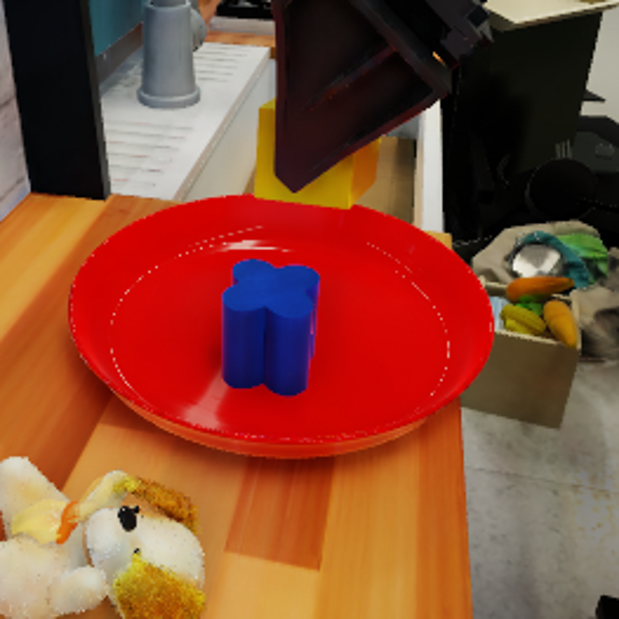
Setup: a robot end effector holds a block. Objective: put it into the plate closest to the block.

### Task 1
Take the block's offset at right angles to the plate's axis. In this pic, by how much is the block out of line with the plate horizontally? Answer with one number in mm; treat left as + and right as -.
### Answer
-13.6 mm

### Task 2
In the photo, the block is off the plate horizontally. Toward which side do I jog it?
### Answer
The left side

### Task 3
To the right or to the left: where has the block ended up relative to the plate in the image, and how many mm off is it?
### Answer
To the right, 13.6 mm

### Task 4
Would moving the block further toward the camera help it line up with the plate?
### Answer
Yes

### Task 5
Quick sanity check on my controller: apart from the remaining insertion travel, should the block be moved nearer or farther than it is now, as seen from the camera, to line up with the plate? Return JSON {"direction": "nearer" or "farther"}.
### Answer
{"direction": "nearer"}
